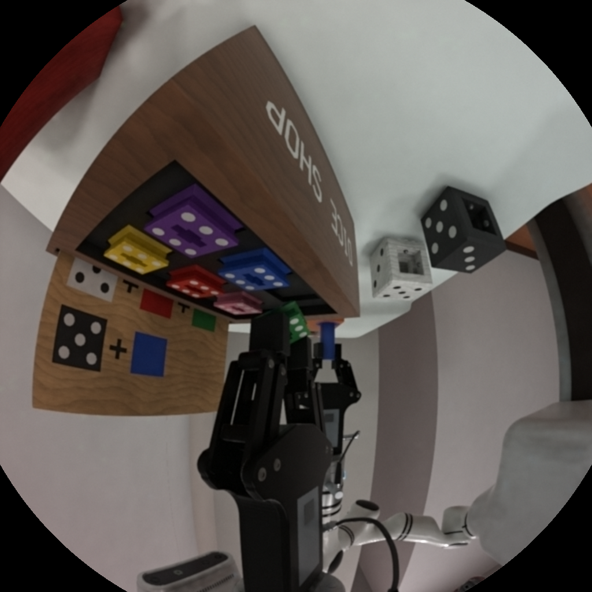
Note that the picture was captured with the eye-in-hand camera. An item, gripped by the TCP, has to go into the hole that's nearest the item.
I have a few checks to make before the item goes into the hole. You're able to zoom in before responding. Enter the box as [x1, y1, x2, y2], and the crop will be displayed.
[190, 210, 350, 370]
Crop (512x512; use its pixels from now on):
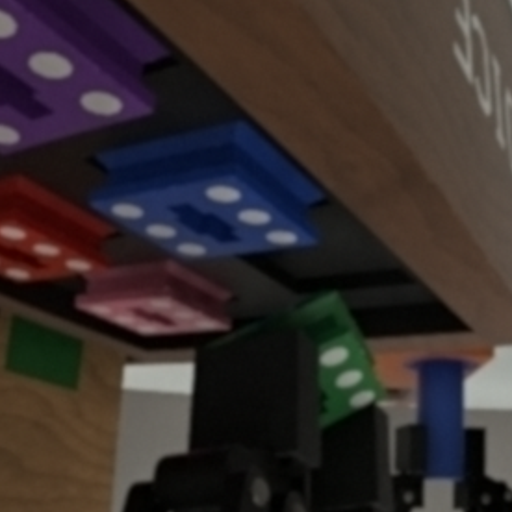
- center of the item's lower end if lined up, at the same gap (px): (323,360)
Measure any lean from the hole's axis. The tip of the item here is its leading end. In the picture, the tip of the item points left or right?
left
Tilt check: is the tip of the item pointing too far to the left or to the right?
left
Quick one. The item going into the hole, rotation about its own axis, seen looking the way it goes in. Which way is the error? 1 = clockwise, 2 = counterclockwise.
1
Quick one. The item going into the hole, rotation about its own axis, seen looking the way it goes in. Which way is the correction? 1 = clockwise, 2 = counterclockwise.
2
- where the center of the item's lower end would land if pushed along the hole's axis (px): (293,252)
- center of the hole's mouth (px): (327,268)
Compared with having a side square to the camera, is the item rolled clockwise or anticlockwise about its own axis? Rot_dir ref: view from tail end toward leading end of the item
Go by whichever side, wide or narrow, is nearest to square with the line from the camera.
anticlockwise
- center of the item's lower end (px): (287,349)
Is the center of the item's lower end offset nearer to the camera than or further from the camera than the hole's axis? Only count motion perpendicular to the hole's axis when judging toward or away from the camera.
nearer
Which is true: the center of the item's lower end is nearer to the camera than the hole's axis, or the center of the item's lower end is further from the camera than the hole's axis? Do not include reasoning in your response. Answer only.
nearer
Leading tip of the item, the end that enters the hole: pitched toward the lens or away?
Away
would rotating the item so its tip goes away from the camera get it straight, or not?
no
